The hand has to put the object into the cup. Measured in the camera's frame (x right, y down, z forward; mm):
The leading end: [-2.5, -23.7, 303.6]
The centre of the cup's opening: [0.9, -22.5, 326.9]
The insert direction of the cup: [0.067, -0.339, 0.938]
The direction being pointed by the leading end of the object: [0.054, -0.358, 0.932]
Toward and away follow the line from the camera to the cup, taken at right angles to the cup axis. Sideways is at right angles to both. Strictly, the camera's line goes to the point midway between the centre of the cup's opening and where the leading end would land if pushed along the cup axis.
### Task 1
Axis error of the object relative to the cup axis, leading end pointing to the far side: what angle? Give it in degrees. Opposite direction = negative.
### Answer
-1
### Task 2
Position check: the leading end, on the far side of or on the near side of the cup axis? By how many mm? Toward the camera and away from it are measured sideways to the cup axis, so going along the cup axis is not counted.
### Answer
8 mm to the near side
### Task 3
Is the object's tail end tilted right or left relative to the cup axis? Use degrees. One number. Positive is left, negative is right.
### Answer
-1
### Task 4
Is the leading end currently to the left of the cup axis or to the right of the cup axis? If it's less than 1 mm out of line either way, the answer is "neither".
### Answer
left
